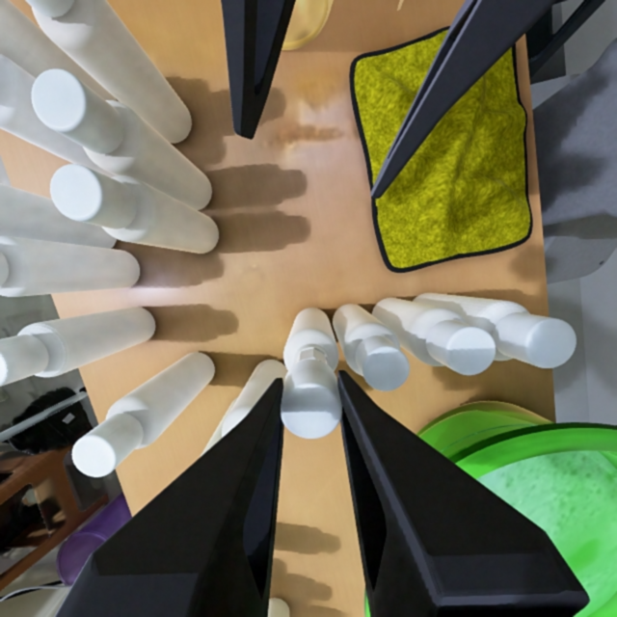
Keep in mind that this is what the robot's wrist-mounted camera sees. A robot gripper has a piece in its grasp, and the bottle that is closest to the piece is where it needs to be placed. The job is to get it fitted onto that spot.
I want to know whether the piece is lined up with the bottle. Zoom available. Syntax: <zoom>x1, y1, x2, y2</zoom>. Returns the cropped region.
<zoom>270, 310, 370, 410</zoom>
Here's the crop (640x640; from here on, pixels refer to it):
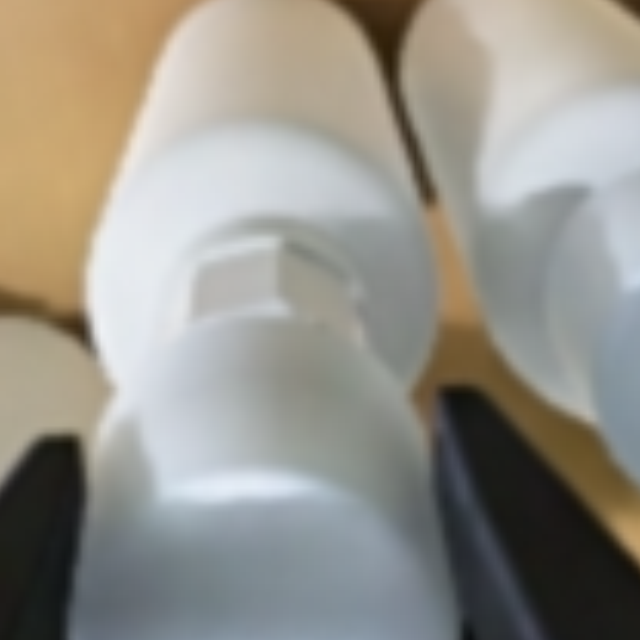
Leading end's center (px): (261, 469)
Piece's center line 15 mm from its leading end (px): (262, 587)
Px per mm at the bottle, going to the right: 11.9
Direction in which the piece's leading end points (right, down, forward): [0.00, -0.23, 0.97]
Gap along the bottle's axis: 13.7 mm
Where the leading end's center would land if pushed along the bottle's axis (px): (262, 396)
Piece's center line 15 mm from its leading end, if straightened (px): (259, 570)
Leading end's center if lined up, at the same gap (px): (260, 489)

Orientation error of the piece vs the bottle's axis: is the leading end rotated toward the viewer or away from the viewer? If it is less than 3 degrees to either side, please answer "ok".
Toward

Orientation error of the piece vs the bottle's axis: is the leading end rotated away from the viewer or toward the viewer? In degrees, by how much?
5 degrees toward

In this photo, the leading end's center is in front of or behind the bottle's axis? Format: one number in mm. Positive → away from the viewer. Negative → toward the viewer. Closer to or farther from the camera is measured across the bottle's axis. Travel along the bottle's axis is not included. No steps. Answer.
-1.5

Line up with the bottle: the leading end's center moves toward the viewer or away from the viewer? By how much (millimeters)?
1.5 mm away

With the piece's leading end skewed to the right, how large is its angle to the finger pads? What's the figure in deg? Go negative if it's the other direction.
0
